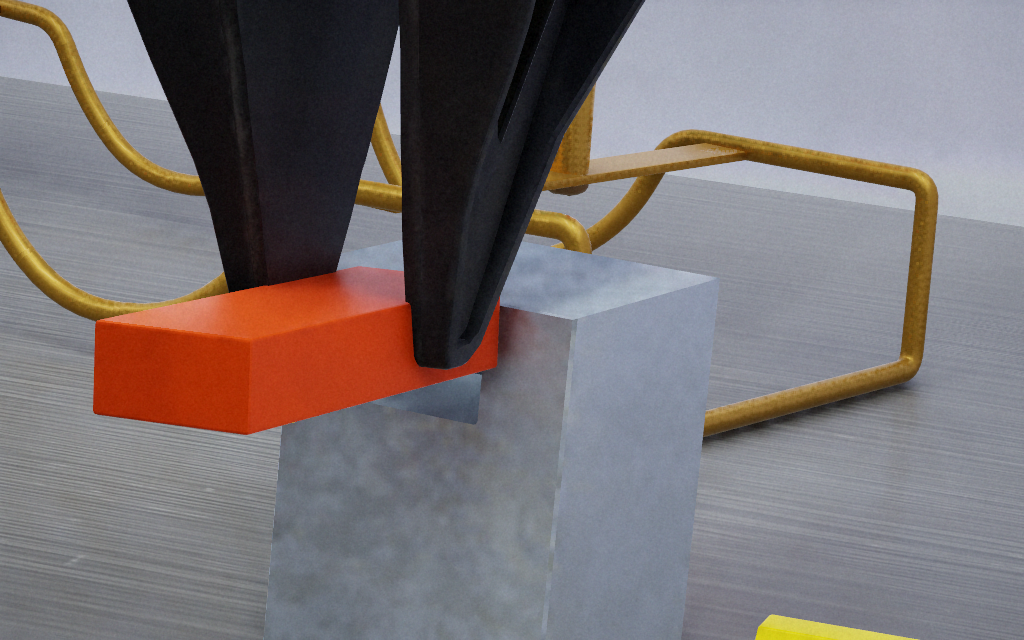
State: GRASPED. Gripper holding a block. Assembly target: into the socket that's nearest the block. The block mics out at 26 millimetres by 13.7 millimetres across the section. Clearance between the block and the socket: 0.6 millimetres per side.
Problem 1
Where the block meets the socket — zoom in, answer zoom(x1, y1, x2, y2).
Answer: zoom(60, 40, 590, 570)
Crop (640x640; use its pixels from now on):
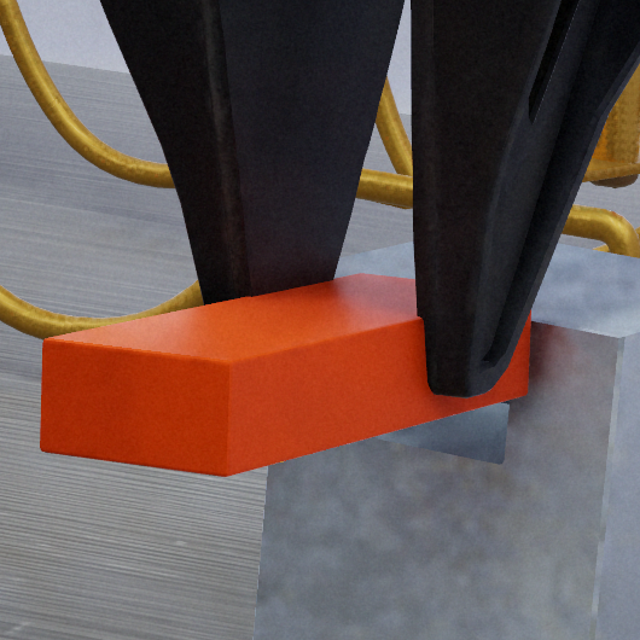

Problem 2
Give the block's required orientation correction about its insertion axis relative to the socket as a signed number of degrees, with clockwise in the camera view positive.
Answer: 4°

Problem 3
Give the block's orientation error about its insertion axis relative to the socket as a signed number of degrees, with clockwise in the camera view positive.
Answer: -4°

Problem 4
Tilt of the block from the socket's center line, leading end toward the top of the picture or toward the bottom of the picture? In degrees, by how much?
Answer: Down, 1 degree

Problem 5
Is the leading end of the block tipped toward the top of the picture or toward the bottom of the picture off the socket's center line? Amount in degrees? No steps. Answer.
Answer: Down, 1 degree

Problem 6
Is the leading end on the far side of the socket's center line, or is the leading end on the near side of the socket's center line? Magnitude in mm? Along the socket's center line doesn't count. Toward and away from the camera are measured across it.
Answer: Near side, 6.7 mm

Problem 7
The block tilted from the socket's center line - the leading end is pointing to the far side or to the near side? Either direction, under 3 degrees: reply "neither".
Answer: neither

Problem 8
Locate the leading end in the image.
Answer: x=443, y=333

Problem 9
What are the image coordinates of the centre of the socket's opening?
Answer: x=418, y=391

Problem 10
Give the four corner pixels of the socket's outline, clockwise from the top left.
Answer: x=334, y=318, x=514, y=354, x=503, y=465, x=324, y=427

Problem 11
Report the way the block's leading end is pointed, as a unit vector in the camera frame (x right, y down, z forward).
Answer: [0.45, -0.11, 0.88]

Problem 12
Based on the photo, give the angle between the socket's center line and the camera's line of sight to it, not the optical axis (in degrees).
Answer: 30 degrees

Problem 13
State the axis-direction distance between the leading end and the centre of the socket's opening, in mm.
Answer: 1.2 mm

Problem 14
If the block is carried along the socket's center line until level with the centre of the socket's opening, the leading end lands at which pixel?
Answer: x=448, y=332

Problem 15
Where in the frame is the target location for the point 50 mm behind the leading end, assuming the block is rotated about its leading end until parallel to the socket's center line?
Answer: x=244, y=385
